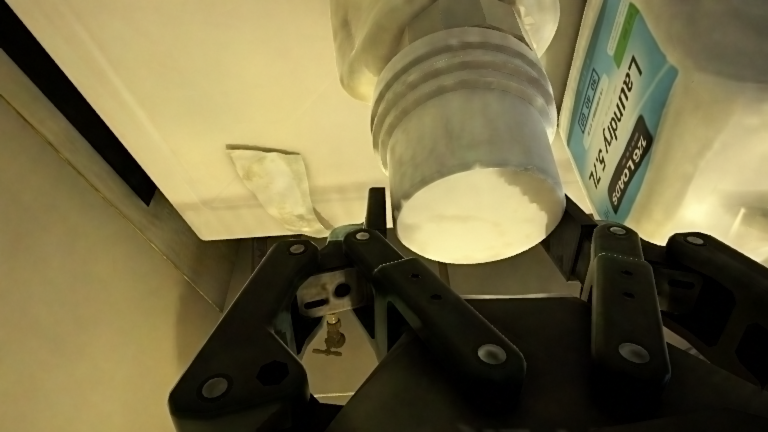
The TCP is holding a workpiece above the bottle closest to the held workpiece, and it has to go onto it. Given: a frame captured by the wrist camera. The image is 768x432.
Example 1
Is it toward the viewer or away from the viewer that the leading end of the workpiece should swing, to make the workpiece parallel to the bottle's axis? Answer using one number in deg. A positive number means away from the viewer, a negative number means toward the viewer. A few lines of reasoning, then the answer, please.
If it were straight, the workpiece would be seen about 40° from end-on
It's seen about 39° from end-on
Its tail end leans 40 - 39 = 1° toward the viewer, so its leading end points away from the viewer
So: -1
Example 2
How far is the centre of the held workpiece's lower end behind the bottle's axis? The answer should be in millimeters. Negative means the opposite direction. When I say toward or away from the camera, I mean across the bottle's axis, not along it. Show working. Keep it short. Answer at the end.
Leading end at [456, 106], bottle at [466, 93]
Gap along the axis ≈ 11.3 mm
Pushed straight on, it lands at [453, 90]
Its miss has a component of 6.2 px toward the viewer
Scale that way ≈ 1.79 px/mm
Offset = 6.2 / 1.79 = 3.5 mm
So: -3.5
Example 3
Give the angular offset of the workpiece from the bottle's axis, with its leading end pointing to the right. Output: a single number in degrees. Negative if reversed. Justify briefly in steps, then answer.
Leading end at [456, 106]
50 mm back along its center line: [472, 194]
If it were straight, that would be at [473, 194]
The difference has a component of 1.4 px to the left
At about 2.82 px/mm, that's 1.4 / 2.82 = 0.5 mm
Its tail end leans asin(0.5 / 50) = 1° that way, so its leading end points to the right
So: +1
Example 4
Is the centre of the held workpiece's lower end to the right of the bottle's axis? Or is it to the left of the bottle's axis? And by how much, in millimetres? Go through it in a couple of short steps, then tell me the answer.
Leading end at [456, 106], bottle at [466, 93]
Gap along the axis ≈ 11.3 mm
Pushed straight on, it lands at [453, 90]
Its miss has a component of 12.3 px to the left
Scale that way ≈ 2.27 px/mm
Offset = 12.3 / 2.27 = 5.4 mm
So: Left, 5.4 mm
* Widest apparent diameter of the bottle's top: 148 px
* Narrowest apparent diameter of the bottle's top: 115 px
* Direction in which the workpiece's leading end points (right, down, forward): [-0.01, -0.80, 0.60]
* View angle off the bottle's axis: 38 degrees
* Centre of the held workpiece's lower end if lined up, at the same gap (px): [470, 109]
